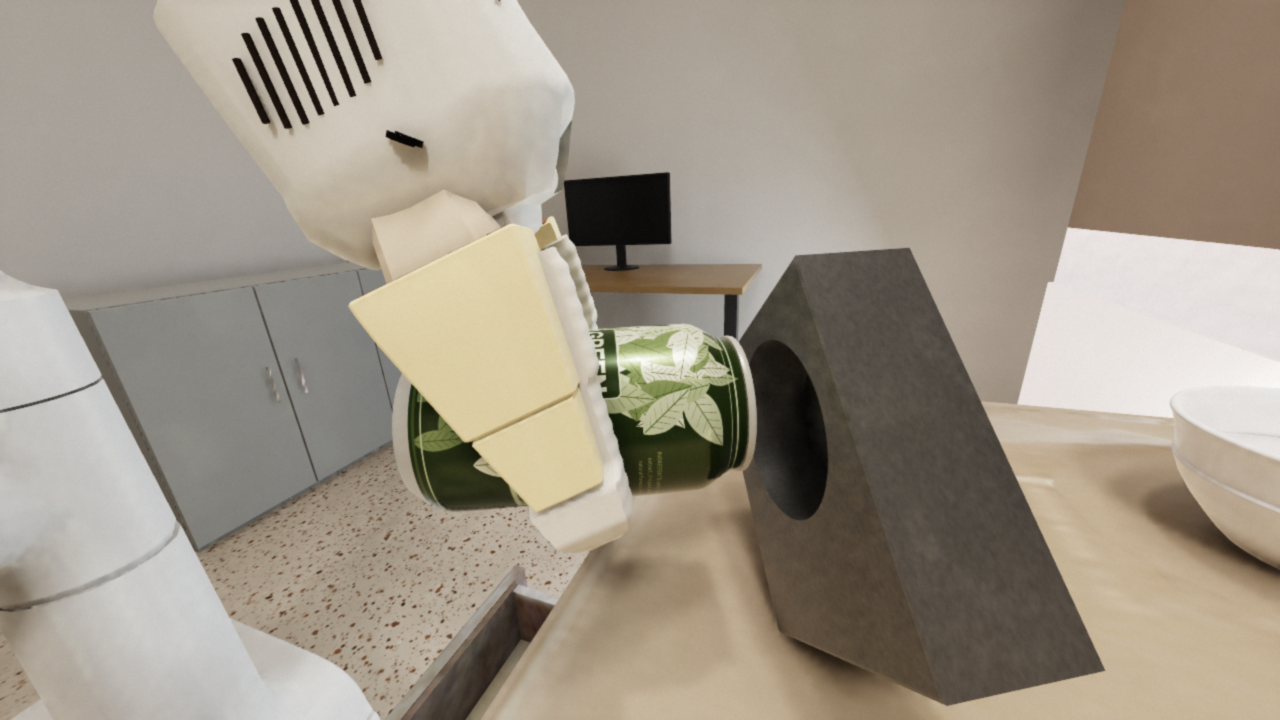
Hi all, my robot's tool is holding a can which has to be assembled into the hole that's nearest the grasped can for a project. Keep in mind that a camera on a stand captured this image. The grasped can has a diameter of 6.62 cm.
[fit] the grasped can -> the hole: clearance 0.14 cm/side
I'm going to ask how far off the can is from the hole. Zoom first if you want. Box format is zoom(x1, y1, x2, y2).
zoom(180, 0, 900, 720)
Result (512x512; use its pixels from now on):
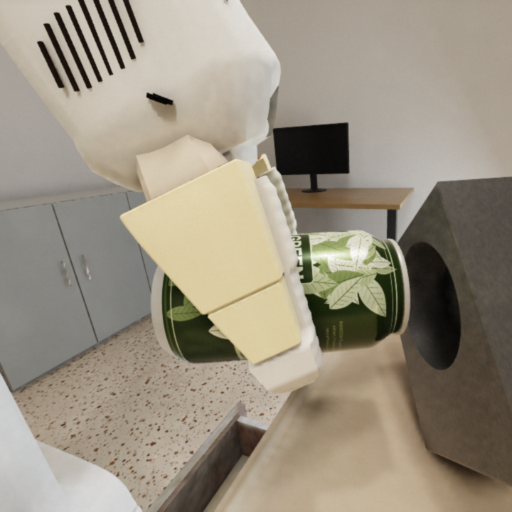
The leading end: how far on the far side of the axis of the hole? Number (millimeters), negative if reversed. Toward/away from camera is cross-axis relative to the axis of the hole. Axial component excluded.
7.1
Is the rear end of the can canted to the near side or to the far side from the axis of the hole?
Far side
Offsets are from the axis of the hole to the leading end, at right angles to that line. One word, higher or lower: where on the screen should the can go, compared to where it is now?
lower
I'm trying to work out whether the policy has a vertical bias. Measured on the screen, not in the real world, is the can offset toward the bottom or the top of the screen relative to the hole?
Top
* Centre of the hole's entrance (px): [425, 304]
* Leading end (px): [394, 286]
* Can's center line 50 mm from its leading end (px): [306, 292]
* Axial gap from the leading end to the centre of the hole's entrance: 13.8 mm
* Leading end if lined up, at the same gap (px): [401, 306]
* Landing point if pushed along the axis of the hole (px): [416, 283]
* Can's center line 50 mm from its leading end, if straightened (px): [307, 295]
